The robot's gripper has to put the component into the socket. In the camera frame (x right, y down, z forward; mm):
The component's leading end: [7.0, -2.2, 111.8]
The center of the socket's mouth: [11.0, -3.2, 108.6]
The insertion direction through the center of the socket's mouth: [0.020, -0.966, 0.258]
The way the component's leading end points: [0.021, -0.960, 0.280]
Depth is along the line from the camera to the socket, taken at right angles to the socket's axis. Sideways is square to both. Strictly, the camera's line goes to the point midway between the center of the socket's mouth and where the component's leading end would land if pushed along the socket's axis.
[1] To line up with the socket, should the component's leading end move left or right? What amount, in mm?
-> right, 4.2 mm

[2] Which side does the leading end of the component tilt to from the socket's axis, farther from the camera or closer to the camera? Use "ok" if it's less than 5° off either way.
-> ok

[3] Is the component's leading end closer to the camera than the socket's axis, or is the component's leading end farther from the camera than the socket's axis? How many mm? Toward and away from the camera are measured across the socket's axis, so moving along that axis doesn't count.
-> farther, 3.0 mm
